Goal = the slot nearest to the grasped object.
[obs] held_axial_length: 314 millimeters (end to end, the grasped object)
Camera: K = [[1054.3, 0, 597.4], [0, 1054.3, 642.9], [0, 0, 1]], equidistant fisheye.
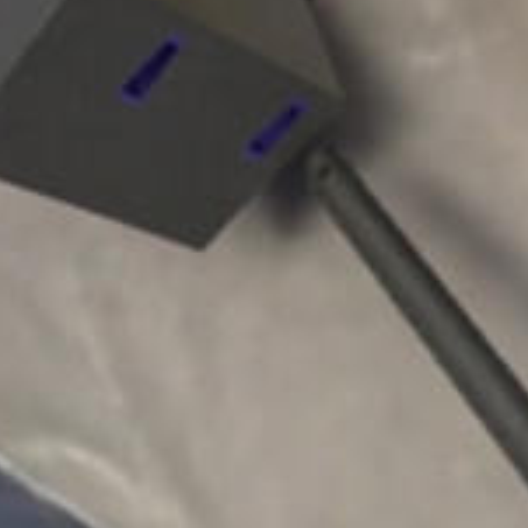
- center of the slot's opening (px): (278, 130)
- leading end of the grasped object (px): (312, 156)
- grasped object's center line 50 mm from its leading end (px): (415, 290)
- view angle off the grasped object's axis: 41.4 deg
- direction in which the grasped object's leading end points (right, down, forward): [-0.55, -0.78, 0.31]
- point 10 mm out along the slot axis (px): (287, 158)
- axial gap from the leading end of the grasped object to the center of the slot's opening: 0.35 cm
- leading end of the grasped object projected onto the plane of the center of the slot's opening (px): (309, 146)

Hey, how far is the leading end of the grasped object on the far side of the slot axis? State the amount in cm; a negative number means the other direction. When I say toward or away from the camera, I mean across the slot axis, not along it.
0.79

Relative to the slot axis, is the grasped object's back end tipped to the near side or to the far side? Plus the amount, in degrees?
near side, 3.1 deg

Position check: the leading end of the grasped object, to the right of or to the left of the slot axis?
right

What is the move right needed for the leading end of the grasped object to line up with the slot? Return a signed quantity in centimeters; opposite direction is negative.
-0.54

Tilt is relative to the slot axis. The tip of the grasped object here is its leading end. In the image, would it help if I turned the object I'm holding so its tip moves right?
Yes

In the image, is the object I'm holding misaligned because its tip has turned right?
No
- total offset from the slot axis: 0.95 cm
